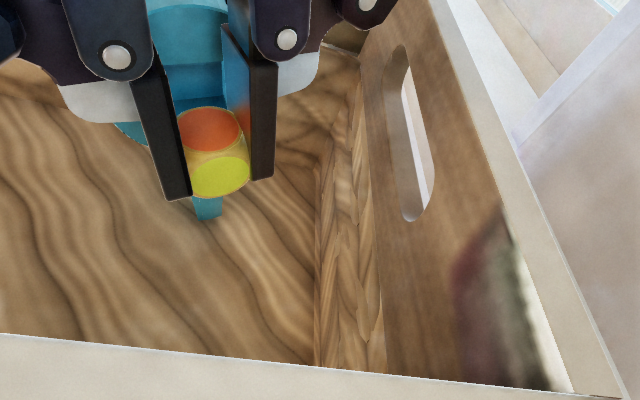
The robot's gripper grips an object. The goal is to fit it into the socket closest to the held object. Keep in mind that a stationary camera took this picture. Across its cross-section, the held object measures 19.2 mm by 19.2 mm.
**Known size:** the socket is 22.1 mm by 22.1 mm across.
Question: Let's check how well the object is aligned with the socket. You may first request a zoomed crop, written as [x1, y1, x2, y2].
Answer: [80, 30, 280, 230]
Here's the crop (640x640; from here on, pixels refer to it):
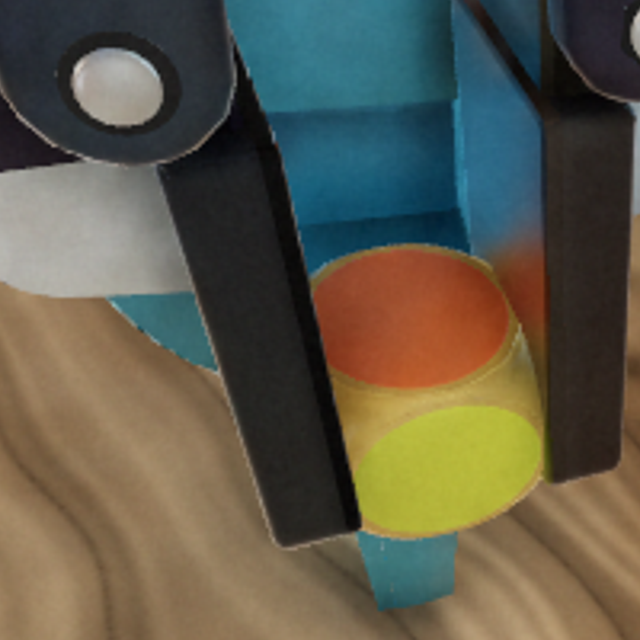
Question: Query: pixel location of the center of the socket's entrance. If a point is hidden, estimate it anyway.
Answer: (373, 201)
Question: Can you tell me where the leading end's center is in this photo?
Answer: (388, 321)
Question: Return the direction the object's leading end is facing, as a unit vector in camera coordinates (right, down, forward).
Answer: [-0.43, -0.77, 0.47]
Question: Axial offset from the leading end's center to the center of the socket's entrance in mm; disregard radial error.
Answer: 18.9 mm
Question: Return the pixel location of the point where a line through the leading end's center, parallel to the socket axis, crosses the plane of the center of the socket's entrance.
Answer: (349, 197)
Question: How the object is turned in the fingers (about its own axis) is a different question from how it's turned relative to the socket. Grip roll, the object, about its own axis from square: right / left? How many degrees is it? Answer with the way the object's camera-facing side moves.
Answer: 0°
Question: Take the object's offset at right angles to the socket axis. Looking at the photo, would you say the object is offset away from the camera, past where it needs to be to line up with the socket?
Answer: No
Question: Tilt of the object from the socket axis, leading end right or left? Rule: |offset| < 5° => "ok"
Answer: ok
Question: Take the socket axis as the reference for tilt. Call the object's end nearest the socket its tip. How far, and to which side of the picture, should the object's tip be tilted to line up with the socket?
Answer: 3° to the right
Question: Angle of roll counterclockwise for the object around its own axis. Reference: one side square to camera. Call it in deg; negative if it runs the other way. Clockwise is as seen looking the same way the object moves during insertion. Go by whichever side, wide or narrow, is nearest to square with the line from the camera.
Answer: -11
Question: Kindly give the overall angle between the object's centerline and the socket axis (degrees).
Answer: 4
